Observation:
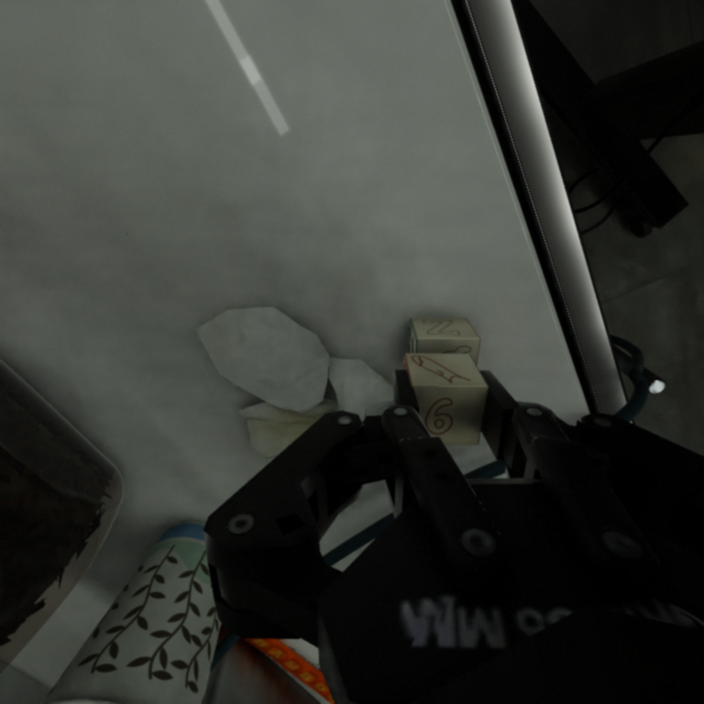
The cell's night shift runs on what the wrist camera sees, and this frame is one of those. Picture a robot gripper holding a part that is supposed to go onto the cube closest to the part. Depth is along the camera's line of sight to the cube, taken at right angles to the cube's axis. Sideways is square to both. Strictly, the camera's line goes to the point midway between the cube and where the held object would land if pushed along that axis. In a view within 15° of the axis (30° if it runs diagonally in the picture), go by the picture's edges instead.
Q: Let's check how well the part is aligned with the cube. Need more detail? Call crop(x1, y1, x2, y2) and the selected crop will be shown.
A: crop(340, 260, 530, 450)
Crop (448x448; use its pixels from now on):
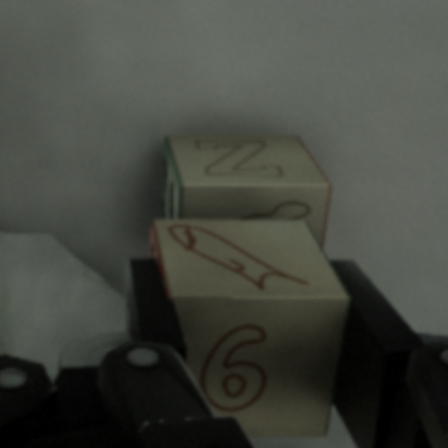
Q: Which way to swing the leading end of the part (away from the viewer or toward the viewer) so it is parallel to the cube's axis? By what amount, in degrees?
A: 0 deg
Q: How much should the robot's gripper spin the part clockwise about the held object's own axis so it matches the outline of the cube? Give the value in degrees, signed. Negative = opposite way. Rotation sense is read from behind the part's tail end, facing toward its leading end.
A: 0
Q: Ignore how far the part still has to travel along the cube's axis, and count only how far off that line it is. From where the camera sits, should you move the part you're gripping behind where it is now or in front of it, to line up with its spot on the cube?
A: In front
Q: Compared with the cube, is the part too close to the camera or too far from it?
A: Too far
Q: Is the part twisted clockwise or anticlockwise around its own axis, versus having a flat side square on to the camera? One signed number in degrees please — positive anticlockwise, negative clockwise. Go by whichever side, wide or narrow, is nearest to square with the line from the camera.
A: -20
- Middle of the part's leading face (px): (221, 283)
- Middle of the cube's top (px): (249, 250)
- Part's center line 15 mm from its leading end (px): (235, 324)
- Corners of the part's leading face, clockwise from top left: (150, 218), (306, 219), (288, 345), (143, 343)
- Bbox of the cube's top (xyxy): [171, 184, 333, 311]
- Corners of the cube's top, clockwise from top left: (179, 184), (333, 184), (315, 311), (171, 310)
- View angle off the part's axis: 32 deg
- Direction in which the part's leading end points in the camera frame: [0.03, -0.44, 0.90]
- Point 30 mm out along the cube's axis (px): (282, 329)
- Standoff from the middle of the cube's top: 7.0 mm
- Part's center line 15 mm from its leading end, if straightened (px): (235, 323)
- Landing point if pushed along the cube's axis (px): (216, 267)
